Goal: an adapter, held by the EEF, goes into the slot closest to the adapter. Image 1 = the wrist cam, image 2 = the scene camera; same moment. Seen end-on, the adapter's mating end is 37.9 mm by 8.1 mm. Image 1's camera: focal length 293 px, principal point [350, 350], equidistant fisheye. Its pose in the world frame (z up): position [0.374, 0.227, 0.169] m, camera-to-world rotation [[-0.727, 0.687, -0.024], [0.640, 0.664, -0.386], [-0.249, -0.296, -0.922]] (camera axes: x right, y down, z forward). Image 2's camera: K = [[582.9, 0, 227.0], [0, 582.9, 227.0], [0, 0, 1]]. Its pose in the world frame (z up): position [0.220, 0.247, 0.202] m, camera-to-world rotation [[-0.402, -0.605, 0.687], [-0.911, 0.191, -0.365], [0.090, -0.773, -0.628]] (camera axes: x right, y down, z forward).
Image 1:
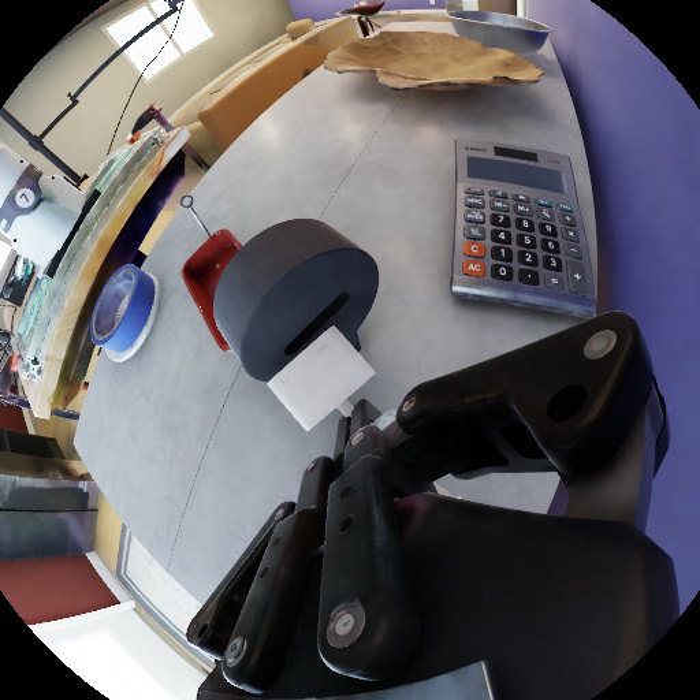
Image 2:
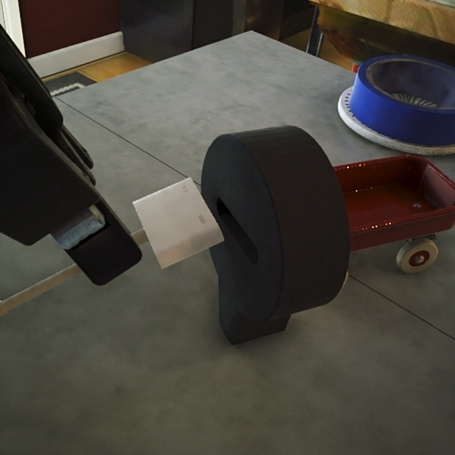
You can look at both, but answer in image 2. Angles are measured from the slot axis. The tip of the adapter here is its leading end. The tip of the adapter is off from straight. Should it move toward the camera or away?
away
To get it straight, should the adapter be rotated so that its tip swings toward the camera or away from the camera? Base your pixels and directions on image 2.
Away from the camera
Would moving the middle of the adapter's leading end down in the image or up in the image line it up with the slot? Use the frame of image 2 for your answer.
Down
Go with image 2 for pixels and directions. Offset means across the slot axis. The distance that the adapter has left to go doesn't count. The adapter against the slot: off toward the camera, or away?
away
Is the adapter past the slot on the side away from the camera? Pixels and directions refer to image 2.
Yes
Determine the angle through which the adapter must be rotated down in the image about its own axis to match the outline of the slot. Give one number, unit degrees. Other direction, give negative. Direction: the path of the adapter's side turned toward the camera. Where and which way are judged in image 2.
-2
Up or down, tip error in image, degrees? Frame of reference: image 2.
Up 13°
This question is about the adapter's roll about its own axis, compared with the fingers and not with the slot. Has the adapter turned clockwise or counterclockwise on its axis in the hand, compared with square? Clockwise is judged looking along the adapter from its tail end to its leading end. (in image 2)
Clockwise
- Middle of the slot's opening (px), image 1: [317, 323]
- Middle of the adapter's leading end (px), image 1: [300, 355]
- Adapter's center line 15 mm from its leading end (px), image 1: [323, 382]
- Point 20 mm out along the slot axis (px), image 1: [347, 354]
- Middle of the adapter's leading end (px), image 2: [206, 207]
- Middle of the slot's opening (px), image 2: [235, 229]
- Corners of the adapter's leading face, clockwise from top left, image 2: [189, 174], [221, 230], [225, 244], [194, 187]
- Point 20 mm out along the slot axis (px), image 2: [187, 239]
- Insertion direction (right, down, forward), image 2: [0.91, -0.19, 0.36]
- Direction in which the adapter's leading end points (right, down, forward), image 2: [0.91, -0.41, 0.11]
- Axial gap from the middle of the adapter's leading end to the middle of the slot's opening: 6.4 mm
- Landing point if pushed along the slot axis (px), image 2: [221, 204]
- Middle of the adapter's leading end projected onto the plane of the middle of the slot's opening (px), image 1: [291, 345]
